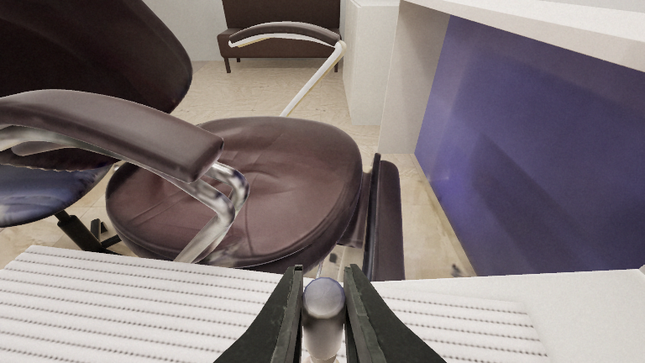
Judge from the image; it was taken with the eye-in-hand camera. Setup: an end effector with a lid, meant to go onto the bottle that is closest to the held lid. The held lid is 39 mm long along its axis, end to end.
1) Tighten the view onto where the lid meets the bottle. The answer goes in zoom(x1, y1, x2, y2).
zoom(240, 233, 370, 363)
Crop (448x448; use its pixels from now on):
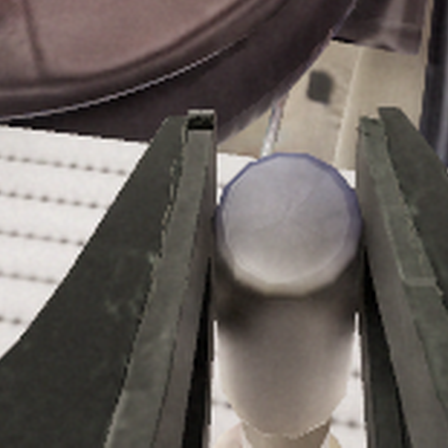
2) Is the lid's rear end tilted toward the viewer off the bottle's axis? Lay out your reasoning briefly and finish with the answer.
If it were straight, the lid would be seen about 21° from end-on
It's seen about 17° from end-on
Its rear end leans 21 - 17 = 4° toward the viewer, so its leading end points away from the viewer
Answer: yes
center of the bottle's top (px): (286, 410)
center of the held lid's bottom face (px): (284, 364)
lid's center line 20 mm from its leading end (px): (286, 297)
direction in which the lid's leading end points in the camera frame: [-0.01, 0.75, 0.66]
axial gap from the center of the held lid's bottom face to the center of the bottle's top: 14.0 mm
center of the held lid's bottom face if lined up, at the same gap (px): (286, 365)
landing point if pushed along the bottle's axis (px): (284, 408)
